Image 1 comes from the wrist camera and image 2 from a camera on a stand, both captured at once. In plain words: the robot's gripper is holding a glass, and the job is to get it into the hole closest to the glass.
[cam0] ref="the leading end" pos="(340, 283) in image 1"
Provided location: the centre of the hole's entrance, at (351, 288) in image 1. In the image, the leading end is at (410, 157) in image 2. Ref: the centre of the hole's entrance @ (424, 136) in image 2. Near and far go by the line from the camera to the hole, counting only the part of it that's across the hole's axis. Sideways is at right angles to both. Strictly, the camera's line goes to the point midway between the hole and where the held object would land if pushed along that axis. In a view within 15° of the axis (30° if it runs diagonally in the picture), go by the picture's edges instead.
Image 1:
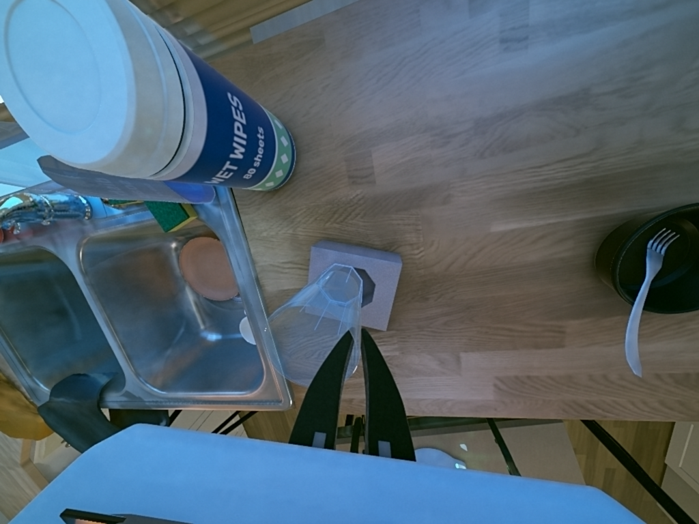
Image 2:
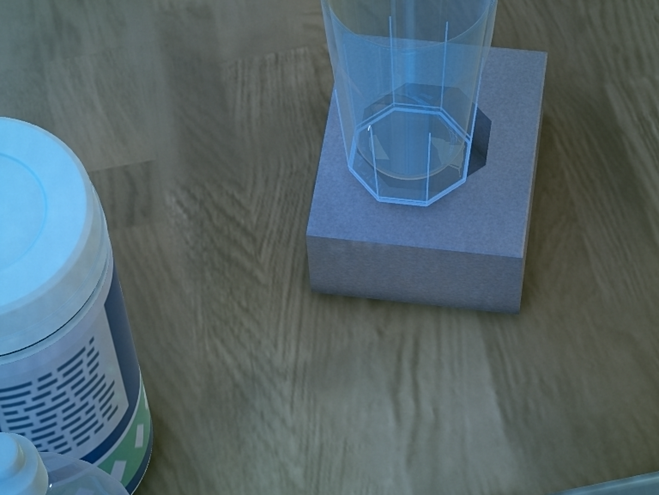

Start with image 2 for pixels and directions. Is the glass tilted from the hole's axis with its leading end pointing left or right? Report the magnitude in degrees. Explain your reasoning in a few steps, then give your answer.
Leading end at (410, 157)
50 mm back along its center line: (410, 95)
If it were straight, that would be at (409, 96)
The difference has a component of 0.9 px right
At about 2.12 px/mm, that's 0.9 / 2.12 = 0.4 mm
Its tail end leans asin(0.4 / 50) = 0° that way
Answer: 0°

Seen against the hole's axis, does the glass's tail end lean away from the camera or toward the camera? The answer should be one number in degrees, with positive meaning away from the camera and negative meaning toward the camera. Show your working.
If it were straight, the glass would be seen about 35° from end-on
It's seen about 36° from end-on
Its tail end leans 36 - 35 = 1° away from the camera, so its leading end points toward the camera
Answer: 1

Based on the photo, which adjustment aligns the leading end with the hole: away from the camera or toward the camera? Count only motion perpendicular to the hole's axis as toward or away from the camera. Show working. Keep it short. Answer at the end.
Image 2: leading end at (410, 157), hole at (424, 136)
Image 1: leading end at (340, 283), hole at (351, 288)
Let g be the gap along the axis, d the offset away from image 2's camera, and s the offset to the right in image 2
s ≈ -7.2 mm
In image 2 it looks -10.1 mm out along the axis: 0.58 g + 0.81 d = -10.1
In image 1 it looks -16.0 mm across the axis (right is positive): 0.95 d + 0.32 s = -16.0
Solving: g = 2.7 mm, d = -14.4 mm
Answer: Away

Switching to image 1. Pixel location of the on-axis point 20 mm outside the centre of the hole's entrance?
(349, 294)

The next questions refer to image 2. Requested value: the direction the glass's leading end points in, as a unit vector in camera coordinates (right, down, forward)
[0.03, 0.55, 0.83]

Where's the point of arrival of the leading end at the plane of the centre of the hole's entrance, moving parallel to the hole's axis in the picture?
(410, 160)

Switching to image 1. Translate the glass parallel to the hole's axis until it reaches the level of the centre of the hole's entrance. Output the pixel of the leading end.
(341, 283)
